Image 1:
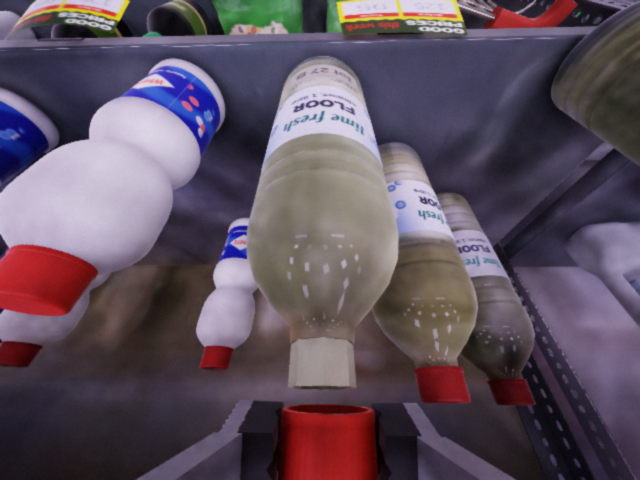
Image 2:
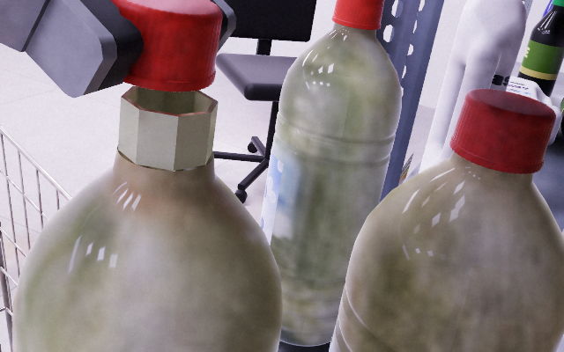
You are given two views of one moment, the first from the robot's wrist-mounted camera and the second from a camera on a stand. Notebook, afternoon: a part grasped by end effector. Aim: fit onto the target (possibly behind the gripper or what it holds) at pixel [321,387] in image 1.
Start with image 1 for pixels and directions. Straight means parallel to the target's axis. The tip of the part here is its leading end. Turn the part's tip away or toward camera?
away

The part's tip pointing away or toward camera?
toward

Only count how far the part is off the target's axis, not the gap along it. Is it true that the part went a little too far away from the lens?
No

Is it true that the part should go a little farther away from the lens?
Yes

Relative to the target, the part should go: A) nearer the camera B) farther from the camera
B

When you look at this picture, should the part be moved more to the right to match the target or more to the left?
left

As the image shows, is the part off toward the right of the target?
Yes
